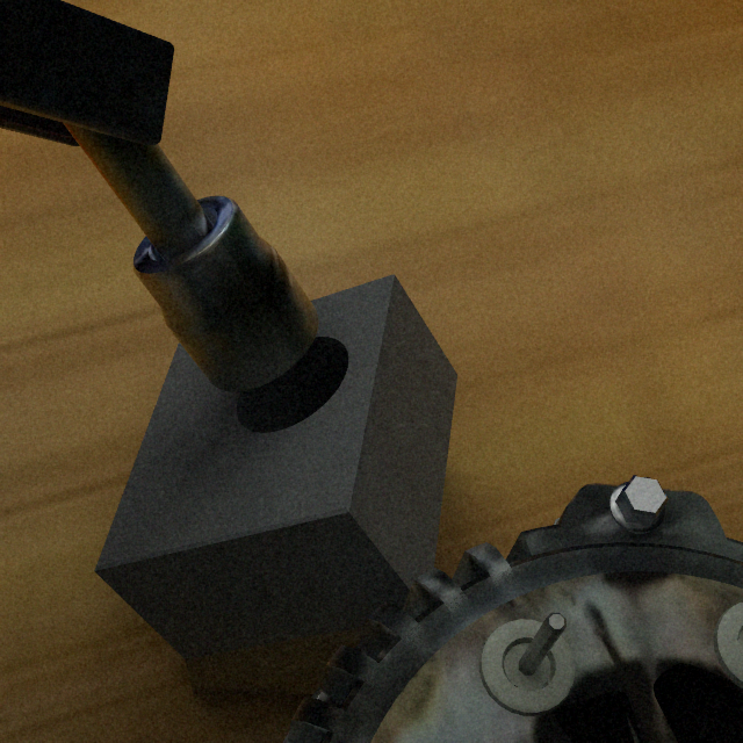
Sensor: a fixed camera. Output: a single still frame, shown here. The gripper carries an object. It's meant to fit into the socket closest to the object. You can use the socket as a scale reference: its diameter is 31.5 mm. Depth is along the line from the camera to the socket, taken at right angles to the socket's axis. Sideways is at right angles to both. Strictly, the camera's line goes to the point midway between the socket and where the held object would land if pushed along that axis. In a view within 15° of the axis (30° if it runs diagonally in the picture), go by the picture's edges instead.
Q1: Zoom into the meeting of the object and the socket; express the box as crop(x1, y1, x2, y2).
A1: crop(40, 80, 440, 480)
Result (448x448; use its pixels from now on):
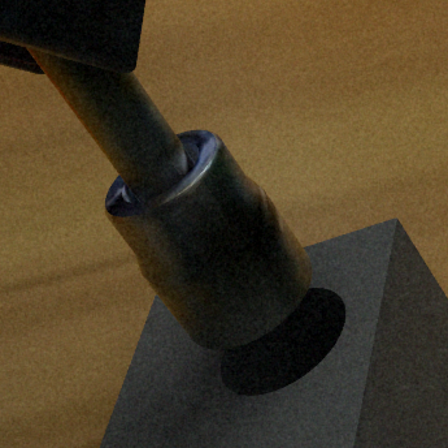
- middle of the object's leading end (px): (251, 299)
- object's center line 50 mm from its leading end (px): (120, 117)
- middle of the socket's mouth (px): (282, 340)
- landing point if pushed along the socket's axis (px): (279, 336)
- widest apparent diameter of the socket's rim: 145 px
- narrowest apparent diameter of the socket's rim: 79 px
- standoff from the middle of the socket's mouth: 11.8 mm
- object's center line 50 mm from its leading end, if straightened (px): (118, 120)
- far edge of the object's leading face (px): (230, 271)
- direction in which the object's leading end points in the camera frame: [0.46, 0.69, 0.56]
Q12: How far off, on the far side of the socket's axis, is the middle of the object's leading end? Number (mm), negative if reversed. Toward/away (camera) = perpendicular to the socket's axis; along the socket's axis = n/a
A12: 1.9
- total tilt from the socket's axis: 1°
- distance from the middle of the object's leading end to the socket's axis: 1.9 mm
